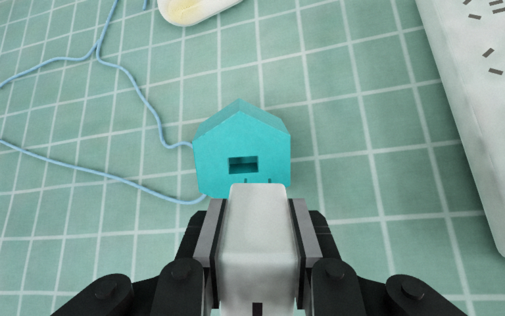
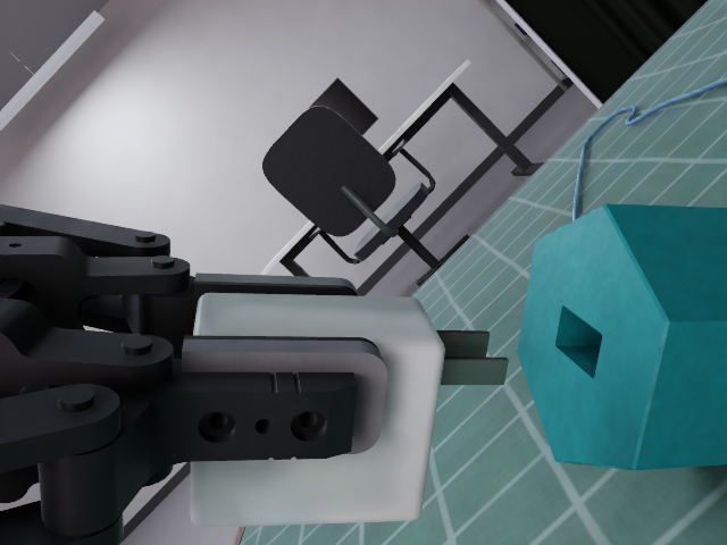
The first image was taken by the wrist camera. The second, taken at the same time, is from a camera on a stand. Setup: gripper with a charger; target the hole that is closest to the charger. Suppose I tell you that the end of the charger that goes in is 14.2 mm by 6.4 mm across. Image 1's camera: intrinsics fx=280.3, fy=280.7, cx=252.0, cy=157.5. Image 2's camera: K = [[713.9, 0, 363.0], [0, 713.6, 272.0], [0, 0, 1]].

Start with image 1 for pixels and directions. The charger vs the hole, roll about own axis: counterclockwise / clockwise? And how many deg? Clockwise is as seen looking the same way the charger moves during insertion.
3° clockwise
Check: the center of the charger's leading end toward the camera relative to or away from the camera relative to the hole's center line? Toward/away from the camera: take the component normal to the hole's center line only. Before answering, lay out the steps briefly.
Image 1: leading end at (257, 183), hole at (243, 165)
Image 2: leading end at (496, 357), hole at (577, 340)
Let g be the gap along the axis, d the offset away from image 1's camera, and s the offset to the right in image 1
s ≈ 7.1 mm
In image 1 it looks 10.1 mm out along the axis: 0.41 g + 0.91 d - 0.05 s = 10.1
In image 2 it looks 17.4 mm out along the axis: 0.86 g + 0.19 d - 0.47 s = 17.4
Solving: g = 24.0 mm, d = 0.7 mm
So: away
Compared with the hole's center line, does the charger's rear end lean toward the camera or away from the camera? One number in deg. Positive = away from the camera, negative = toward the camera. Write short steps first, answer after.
If it were straight, the charger would be seen about 28° from end-on
It's seen about 28° from end-on
Its rear end leans 28 - 28 = 0°
So: 0
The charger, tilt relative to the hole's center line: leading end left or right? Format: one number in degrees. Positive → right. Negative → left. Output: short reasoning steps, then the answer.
Leading end at (257, 183)
50 mm back along its center line: (257, 247)
If it were straight, that would be at (266, 246)
The difference has a component of 9.4 px left
At about 2.7 px/mm, that's 9.4 / 2.7 = 3.5 mm
Its rear end leans asin(3.5 / 50) = 4° that way, so its leading end points right
So: 4
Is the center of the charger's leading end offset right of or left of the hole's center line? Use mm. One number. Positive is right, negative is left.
7.1
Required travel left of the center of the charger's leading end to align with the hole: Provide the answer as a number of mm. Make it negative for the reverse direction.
7.1
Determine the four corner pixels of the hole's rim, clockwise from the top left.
(226, 157), (258, 155), (259, 172), (228, 174)
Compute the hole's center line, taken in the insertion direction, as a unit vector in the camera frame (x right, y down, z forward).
[-0.05, -0.39, 0.92]
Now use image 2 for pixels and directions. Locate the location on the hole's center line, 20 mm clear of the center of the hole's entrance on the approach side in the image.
(500, 341)
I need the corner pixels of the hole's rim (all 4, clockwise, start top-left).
(562, 304), (602, 334), (593, 379), (554, 345)
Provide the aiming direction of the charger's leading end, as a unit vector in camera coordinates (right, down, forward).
[0.98, 0.03, 0.17]
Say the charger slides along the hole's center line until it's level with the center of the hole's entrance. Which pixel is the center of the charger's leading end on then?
(592, 355)
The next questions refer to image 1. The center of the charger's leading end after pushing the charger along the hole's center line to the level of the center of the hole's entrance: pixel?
(254, 165)
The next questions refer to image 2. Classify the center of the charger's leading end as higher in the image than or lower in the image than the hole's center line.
lower
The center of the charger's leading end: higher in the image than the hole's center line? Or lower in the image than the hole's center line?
lower
